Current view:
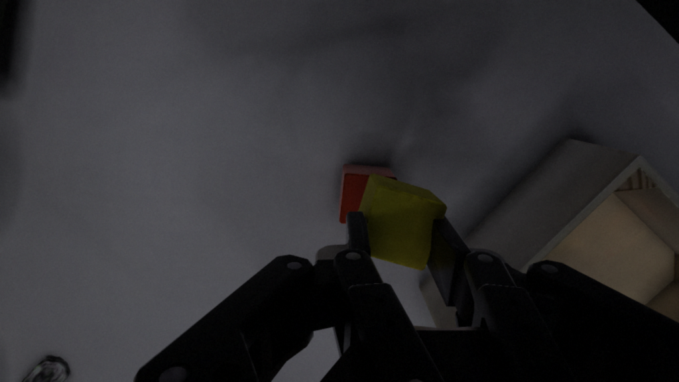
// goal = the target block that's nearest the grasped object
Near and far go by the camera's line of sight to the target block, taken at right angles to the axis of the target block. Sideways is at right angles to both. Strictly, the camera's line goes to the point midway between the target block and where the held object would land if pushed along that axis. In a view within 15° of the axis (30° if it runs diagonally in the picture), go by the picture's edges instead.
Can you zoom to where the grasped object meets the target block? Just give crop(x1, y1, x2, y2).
crop(290, 110, 440, 260)
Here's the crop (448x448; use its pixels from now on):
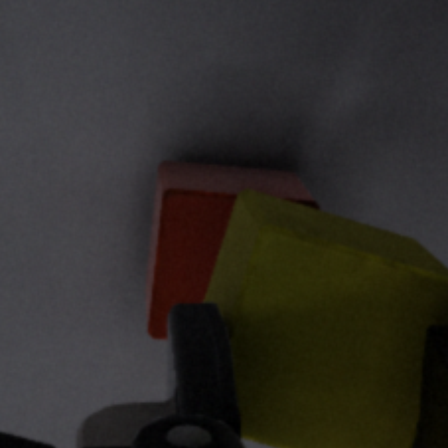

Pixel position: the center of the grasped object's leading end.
(300, 301)

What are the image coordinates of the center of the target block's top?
(233, 271)

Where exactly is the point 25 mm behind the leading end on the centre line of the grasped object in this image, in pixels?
(328, 351)

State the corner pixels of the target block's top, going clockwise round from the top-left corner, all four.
(161, 187), (321, 201), (301, 352), (146, 340)

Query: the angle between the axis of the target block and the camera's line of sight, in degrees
17°

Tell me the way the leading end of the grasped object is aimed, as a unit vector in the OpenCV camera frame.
[-0.03, -0.23, 0.97]

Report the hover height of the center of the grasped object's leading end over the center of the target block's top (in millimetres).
31 mm

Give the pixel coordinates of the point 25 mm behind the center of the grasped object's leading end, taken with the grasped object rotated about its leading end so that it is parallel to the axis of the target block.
(327, 355)

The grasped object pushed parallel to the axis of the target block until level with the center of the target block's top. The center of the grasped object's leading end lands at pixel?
(276, 250)

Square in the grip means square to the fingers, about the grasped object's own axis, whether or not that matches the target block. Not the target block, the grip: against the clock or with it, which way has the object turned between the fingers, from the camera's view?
with

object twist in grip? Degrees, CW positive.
+15°

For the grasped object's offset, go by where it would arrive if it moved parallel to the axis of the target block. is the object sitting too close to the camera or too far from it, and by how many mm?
too close to the camera, 1 mm

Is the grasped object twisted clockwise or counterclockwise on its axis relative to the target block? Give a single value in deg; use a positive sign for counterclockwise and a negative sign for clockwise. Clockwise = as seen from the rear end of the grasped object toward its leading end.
-12

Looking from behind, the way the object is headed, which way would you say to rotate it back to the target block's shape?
Counterclockwise.
